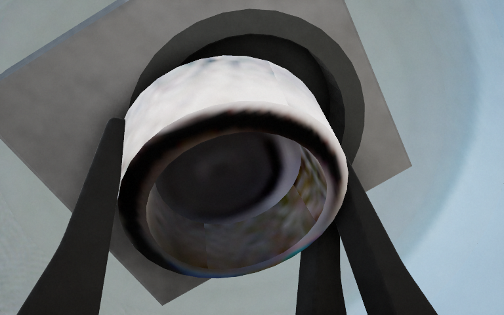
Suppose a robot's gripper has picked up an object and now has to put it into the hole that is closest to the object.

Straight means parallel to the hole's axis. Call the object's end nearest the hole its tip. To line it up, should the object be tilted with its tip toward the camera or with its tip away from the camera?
Tilt it 10° with its tip away from the camera.
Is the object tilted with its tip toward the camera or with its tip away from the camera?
It's tilted 10° with its tip toward the camera.
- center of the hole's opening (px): (250, 134)
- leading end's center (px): (225, 153)
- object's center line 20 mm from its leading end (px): (238, 203)
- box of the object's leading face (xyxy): [116, 56, 323, 227]
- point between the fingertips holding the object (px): (231, 144)
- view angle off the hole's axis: 25°
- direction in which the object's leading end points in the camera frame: [-0.20, -0.59, 0.79]
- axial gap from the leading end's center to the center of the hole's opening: 8 mm
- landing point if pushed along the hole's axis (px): (221, 141)
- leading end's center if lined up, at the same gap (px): (256, 146)
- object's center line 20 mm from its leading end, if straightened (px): (235, 191)
